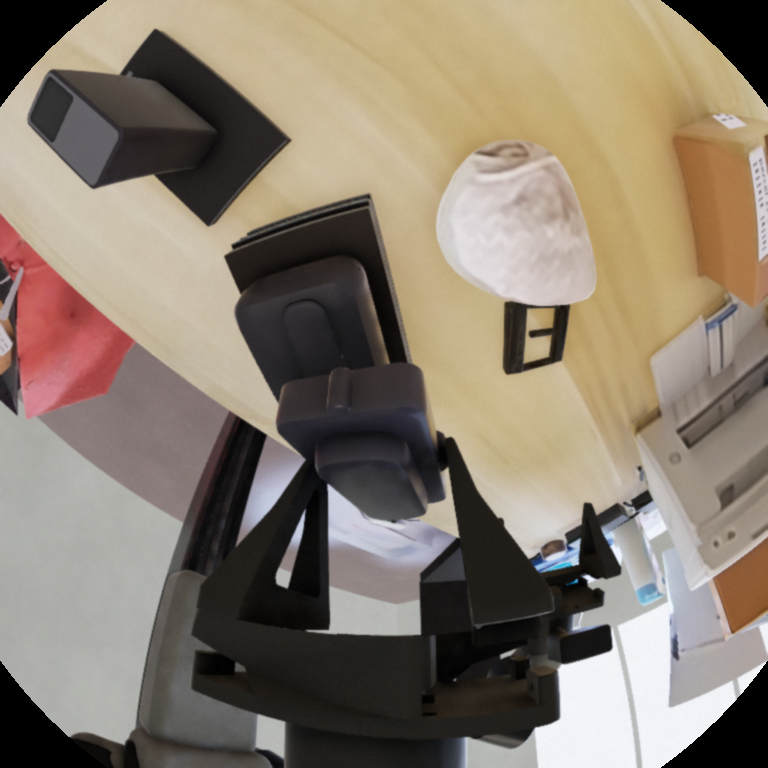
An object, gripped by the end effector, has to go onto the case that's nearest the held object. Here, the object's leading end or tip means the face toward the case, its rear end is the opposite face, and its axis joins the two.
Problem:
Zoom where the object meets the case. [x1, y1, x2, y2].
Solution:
[190, 220, 550, 580]
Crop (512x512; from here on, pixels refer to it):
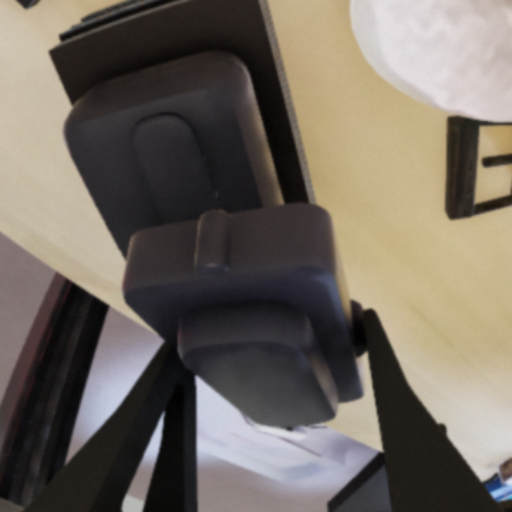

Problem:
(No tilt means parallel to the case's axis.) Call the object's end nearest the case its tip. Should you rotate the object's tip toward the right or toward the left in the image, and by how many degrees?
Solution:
Toward the right, 2°

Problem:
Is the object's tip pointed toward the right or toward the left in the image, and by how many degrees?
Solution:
Toward the left, 2°

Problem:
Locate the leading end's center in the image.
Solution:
(272, 317)

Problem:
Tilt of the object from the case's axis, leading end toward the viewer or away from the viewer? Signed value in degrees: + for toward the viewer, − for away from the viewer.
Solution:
15

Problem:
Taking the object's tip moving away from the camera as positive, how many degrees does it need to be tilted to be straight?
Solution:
15°

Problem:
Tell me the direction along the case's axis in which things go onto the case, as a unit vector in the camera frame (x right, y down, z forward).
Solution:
[-0.01, -0.62, 0.78]

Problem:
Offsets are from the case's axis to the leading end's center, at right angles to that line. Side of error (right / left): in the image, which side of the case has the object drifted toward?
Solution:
Right

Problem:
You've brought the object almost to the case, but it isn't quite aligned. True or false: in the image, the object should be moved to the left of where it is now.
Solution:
True

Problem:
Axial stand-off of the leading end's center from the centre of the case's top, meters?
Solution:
0.0410 m

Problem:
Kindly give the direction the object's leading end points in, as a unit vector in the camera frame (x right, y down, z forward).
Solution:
[-0.02, -0.80, 0.60]

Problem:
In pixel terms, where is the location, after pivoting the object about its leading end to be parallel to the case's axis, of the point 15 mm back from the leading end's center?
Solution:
(272, 356)

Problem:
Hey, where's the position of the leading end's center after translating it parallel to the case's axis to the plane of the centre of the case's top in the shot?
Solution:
(271, 234)

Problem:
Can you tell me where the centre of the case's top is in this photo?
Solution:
(198, 234)

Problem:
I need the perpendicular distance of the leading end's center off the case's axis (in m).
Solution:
0.0275 m
